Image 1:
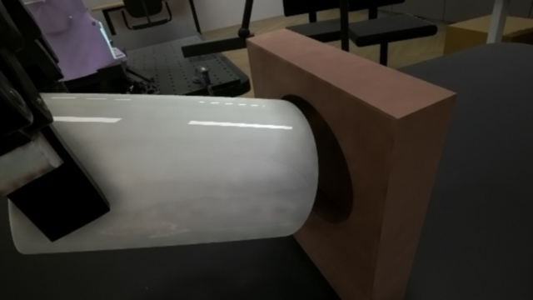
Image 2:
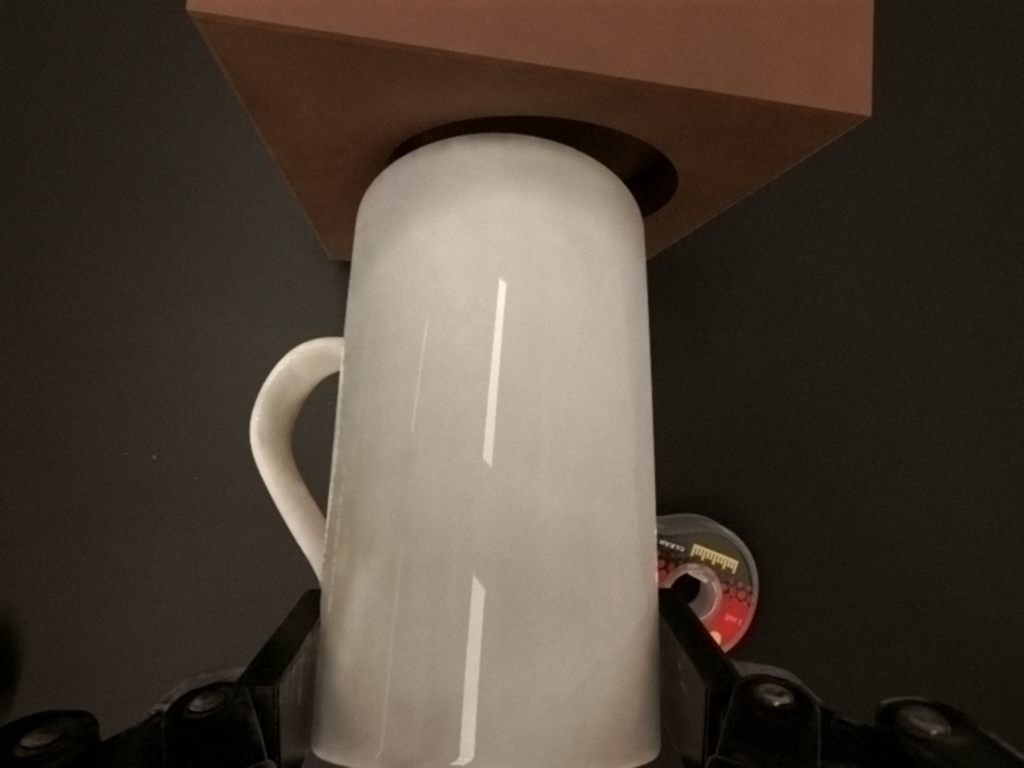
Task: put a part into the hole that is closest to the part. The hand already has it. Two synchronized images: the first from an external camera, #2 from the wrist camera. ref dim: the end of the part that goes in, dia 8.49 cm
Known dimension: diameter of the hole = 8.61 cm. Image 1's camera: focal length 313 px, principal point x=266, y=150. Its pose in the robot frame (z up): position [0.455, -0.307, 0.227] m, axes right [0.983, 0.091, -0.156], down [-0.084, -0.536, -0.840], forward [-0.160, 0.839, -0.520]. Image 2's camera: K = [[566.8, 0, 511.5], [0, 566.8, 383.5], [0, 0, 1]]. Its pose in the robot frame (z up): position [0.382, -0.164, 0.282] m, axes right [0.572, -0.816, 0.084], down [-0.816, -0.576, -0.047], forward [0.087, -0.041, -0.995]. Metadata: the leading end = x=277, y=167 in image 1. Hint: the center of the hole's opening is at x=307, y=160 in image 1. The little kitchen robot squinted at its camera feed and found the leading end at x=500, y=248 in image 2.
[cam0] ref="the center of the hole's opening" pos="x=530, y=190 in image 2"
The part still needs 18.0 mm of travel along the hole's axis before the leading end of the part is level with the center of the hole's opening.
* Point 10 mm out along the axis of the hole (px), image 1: x=294, y=166
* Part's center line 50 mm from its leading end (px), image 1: x=200, y=169
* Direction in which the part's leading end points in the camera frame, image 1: [0.87, 0.01, 0.49]
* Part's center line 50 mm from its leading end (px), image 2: x=496, y=397
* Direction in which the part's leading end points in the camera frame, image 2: [0.01, -0.90, 0.45]
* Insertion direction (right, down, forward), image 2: [0.05, -1.00, 0.05]
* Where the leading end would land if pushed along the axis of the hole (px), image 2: x=503, y=190
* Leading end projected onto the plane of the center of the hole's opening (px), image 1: x=301, y=157
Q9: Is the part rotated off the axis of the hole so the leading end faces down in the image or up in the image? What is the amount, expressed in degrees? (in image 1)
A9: Down, 18°
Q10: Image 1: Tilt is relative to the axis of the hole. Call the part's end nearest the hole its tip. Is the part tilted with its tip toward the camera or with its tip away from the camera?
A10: It's tilted 15° with its tip away from the camera.
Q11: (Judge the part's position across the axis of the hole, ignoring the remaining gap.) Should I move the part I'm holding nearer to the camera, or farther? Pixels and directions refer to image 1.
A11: I should move it nearer.
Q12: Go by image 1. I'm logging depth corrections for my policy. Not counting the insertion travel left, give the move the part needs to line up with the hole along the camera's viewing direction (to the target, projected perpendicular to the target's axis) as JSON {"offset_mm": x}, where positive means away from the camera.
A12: {"offset_mm": -7.3}
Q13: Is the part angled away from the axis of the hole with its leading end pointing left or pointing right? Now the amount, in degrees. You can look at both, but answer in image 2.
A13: Left, 2°
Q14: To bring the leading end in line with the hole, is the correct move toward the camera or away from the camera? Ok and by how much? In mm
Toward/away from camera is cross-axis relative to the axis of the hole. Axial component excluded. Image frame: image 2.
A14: Toward, 0.9 mm
